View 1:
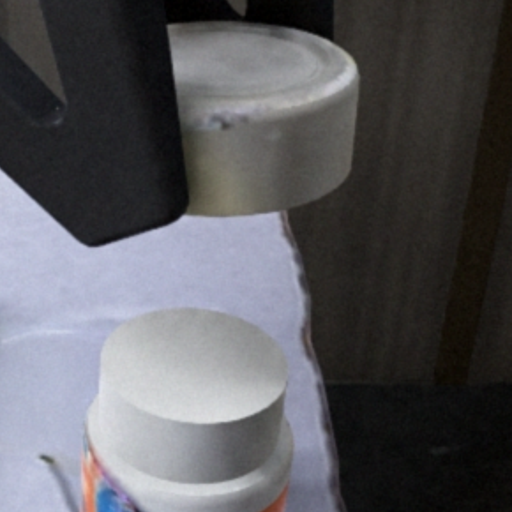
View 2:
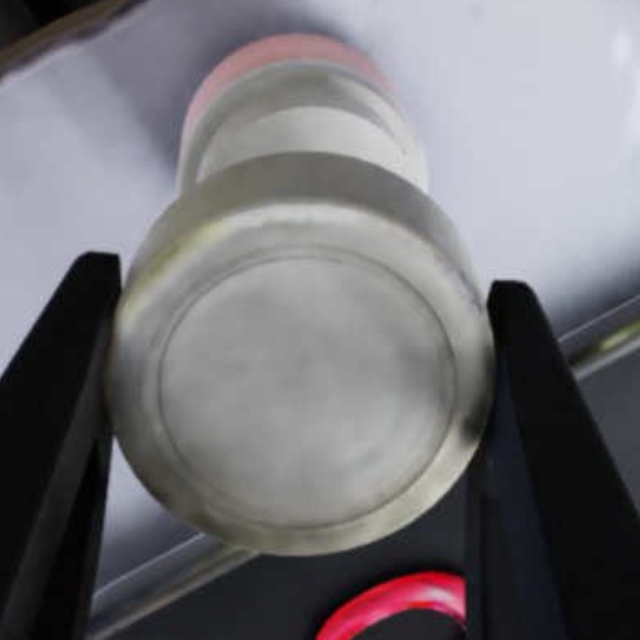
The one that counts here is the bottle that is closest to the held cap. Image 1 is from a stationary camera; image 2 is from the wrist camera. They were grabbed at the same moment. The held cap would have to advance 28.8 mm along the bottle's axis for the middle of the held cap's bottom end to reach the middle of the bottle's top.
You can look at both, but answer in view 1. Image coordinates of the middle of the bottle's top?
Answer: (193, 362)

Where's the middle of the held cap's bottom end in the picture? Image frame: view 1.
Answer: (212, 161)

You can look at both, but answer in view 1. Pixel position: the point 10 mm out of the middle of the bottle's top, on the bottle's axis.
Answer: (196, 299)

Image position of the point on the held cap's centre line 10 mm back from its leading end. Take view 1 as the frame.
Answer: (213, 80)

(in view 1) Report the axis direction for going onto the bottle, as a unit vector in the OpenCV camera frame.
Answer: [0.02, 0.83, 0.55]

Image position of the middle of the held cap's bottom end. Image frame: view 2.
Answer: (302, 323)

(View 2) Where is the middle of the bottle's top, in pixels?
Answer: (310, 221)

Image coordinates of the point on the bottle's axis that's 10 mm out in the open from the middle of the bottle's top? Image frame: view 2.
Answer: (314, 252)

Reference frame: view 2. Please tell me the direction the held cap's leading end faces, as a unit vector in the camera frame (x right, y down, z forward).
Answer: [-0.04, -0.35, 0.94]

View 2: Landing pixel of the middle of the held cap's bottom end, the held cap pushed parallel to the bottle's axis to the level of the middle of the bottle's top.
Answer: (291, 220)

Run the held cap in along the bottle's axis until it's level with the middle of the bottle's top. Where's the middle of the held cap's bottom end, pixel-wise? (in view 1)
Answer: (201, 354)

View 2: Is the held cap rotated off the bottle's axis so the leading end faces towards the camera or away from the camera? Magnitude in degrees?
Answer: towards, 4°

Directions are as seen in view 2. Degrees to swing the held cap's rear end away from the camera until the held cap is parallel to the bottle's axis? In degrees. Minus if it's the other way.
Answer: -4

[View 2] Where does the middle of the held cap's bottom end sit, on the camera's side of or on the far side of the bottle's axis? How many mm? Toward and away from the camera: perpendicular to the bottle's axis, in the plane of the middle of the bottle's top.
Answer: camera's side, 0.4 mm

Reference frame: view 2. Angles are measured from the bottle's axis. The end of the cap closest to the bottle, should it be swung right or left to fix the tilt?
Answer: It should be swung left.

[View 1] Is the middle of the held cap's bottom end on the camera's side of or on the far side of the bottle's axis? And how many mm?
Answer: far side, 1.7 mm

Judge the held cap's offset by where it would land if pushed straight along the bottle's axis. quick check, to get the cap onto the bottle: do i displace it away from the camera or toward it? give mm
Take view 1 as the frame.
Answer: toward the camera, 1.7 mm

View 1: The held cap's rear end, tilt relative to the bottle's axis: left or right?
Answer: left

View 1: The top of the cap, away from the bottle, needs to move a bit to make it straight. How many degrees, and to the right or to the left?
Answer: 3° to the right
